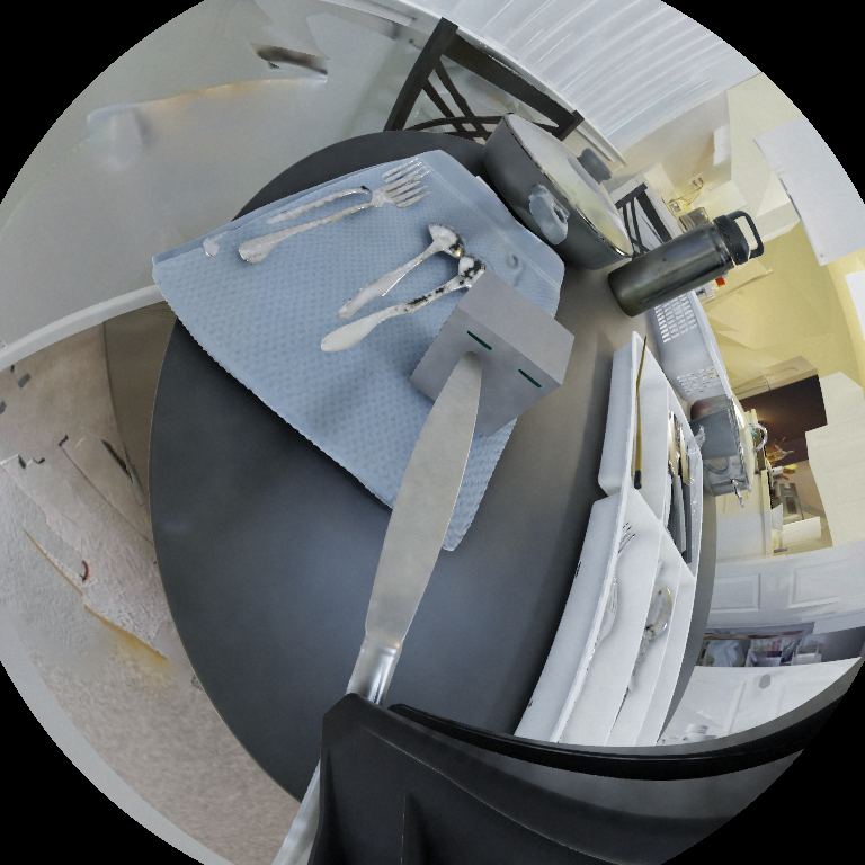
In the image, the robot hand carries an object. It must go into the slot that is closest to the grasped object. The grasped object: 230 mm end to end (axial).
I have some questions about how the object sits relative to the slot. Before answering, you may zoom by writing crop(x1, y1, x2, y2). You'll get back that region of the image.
crop(410, 290, 530, 410)
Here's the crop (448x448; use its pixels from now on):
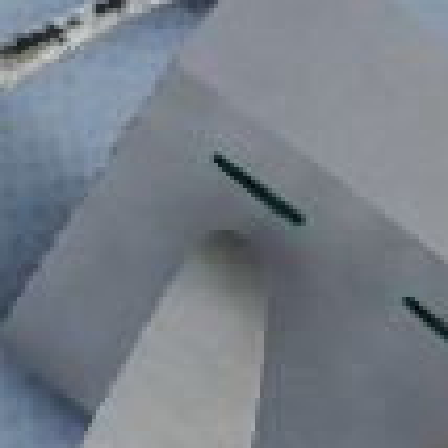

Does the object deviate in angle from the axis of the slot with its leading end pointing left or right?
Left

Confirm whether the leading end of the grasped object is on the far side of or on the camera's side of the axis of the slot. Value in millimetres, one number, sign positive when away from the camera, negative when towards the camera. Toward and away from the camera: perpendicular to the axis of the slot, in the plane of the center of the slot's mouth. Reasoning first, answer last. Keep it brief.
Leading end at x=239, y=236, slot at x=257, y=190
Gap along the axis ≈ 2.6 mm
Pushed straight in, it lands at x=247, y=223
Its miss has a component of 33.8 px away from the camera
Scale that way ≈ 6.35 px/mm
Offset = 33.8 / 6.35 = 5.3 mm
Final answer: +5.3

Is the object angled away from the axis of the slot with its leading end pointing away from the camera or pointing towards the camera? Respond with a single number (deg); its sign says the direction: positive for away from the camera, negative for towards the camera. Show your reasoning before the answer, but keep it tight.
Leading end at x=239, y=236
20 mm back along its center line: x=205, y=345
If it were straight, that would be at x=170, y=349
The difference has a component of 18.5 px towards the camera
At about 6.22 px/mm, that's 18.5 / 6.22 = 3.0 mm
Its back end leans asin(3.0 / 20) = 9° that way, so its leading end points away from the camera
Final answer: +9

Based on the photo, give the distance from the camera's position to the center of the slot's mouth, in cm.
14.4 cm

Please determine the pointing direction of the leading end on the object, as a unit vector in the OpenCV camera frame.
[0.26, -0.73, 0.63]

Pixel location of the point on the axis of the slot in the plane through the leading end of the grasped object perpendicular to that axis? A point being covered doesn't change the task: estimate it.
x=249, y=203
